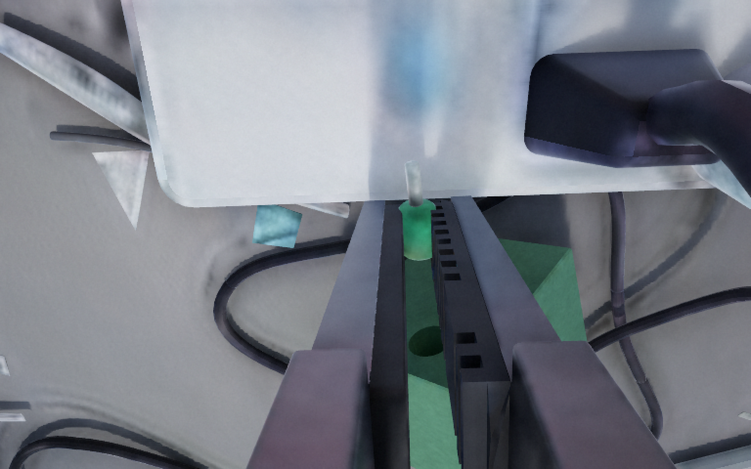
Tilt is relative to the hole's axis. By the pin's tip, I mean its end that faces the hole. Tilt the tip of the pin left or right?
Right
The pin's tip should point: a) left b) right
b
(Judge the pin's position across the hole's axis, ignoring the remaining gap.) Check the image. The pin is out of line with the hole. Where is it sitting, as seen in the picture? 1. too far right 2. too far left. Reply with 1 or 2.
1
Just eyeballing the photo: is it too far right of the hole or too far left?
It's too far right.
